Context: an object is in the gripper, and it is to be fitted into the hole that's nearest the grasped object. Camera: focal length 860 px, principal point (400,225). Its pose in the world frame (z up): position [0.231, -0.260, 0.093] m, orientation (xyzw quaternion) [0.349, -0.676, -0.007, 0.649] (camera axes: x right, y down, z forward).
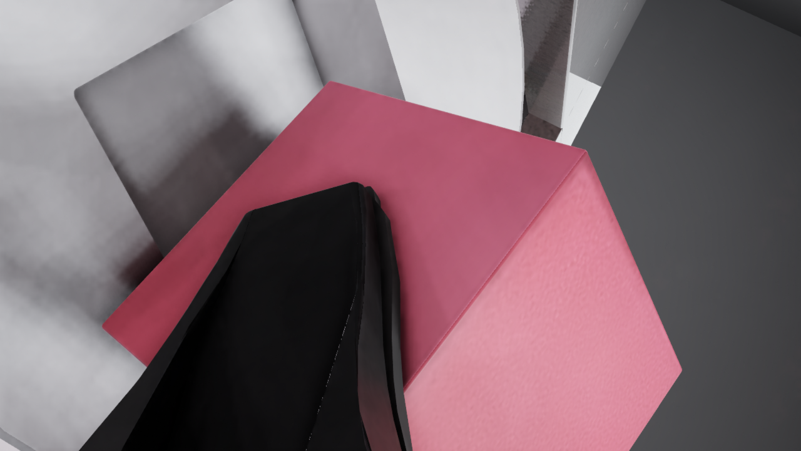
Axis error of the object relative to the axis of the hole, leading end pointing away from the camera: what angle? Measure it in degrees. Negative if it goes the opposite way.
+0.9

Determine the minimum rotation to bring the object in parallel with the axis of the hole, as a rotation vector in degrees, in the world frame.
[0, -1, 0]

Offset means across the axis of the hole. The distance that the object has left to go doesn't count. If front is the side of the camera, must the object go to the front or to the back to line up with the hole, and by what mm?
To the front, 13.5 mm.

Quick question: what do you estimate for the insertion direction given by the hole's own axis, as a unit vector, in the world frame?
[-0.55, -0.19, -0.82]

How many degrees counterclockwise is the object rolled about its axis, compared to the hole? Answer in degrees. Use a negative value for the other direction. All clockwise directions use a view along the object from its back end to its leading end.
+14.4

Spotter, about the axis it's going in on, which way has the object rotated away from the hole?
Counterclockwise

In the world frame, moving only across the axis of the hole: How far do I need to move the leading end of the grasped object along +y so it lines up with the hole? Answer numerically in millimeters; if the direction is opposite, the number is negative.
-16.2

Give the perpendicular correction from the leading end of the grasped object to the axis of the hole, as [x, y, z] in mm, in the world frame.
[19.6, -16.2, -9.4]
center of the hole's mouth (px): (286,150)
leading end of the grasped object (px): (306,291)
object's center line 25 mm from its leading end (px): (387,336)
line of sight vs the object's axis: 41.3°
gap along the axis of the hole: 7.3 mm
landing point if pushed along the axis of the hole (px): (285,279)
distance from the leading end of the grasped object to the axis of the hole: 27.1 mm
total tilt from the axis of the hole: 0.9°
